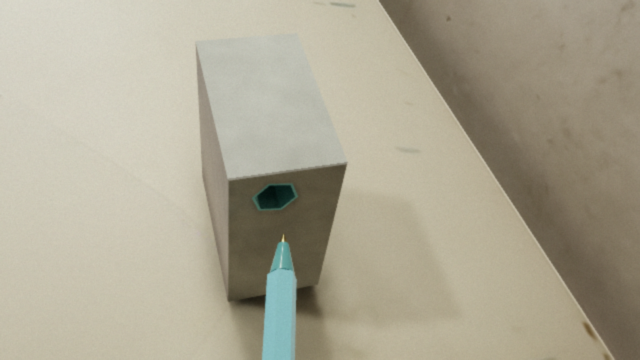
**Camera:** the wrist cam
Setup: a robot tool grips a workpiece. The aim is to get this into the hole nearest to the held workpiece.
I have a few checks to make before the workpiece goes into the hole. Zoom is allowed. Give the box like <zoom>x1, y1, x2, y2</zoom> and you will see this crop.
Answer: <zoom>140, 110, 390, 360</zoom>
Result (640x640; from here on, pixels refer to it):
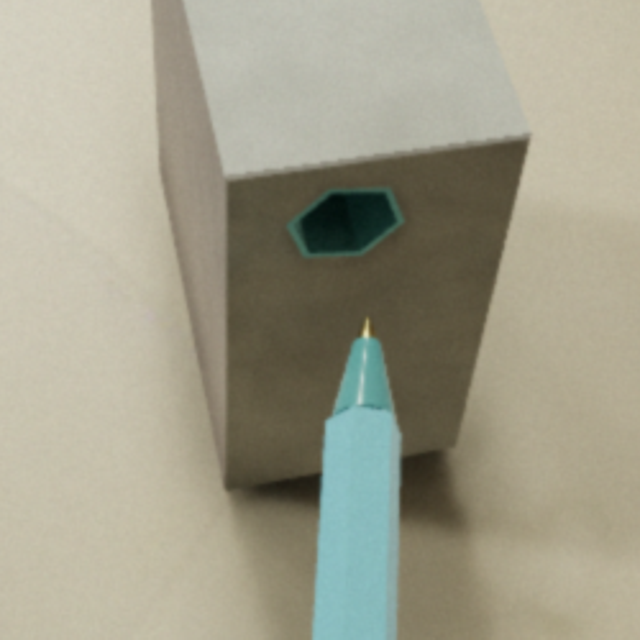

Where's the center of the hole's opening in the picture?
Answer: (346, 223)

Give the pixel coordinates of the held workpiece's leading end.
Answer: (367, 318)

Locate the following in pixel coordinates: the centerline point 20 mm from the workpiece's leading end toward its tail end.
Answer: (361, 477)

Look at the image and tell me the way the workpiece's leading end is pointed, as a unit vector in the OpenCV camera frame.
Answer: [-0.01, -0.74, 0.68]

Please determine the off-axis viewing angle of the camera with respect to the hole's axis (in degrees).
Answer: 55

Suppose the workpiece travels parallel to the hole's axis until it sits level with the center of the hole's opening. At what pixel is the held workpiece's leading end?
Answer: (334, 201)

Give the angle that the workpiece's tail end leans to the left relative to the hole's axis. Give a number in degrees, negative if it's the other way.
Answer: 14

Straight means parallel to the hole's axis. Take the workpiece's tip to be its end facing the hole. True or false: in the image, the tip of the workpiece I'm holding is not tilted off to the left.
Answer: True

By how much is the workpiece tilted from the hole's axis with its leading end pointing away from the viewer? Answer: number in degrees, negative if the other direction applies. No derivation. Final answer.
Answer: 7

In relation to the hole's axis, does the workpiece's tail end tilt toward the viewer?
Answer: yes

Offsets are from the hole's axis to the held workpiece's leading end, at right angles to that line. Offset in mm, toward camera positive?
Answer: 5.0 mm
